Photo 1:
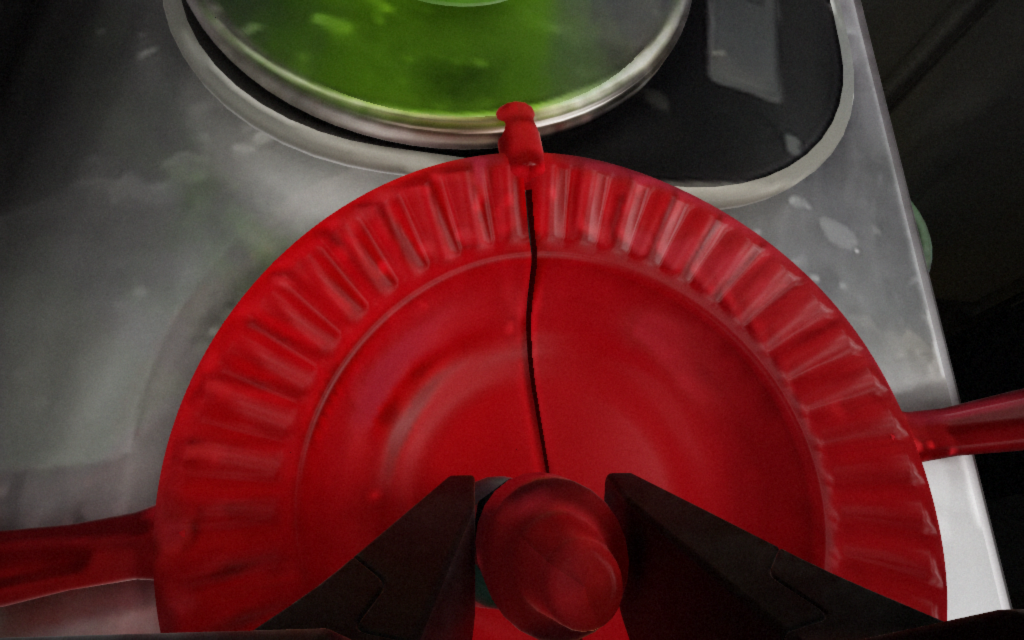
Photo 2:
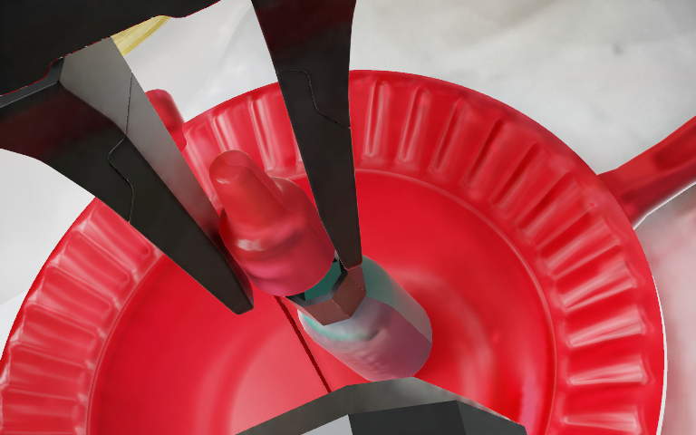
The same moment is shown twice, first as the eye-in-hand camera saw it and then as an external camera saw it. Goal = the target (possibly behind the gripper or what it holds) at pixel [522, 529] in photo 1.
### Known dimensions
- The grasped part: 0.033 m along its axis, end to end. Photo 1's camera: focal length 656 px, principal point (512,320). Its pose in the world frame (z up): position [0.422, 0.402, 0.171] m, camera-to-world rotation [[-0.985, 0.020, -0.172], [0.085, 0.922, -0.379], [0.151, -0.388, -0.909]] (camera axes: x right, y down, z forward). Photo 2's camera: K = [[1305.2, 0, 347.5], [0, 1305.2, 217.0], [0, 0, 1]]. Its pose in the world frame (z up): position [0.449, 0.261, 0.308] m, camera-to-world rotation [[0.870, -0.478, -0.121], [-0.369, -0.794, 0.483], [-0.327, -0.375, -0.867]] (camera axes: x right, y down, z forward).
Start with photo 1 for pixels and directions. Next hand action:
Tilt the grasped part's back end 5 degrees right and 12 degrees toward the top of the picture, pivoting on its leading end. Shift the grasped part 2.0 mm left and 2.5 mm toward the top of the picture. Then slide it straight on.
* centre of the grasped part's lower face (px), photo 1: (540,542)
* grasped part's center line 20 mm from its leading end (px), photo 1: (557,564)
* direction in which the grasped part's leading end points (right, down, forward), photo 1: [-0.07, 0.19, 0.98]
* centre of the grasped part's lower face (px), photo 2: (291,256)
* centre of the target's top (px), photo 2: (311,270)
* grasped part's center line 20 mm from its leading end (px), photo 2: (258,203)
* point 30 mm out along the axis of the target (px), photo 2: (258,219)
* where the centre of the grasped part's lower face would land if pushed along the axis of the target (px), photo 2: (299,264)
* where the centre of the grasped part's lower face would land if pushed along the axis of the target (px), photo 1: (534,544)
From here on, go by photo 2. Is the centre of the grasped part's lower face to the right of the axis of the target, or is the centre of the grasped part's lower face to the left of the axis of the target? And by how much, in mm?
left, 2.7 mm
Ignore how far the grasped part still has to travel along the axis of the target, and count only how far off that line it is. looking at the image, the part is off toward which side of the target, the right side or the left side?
the left side
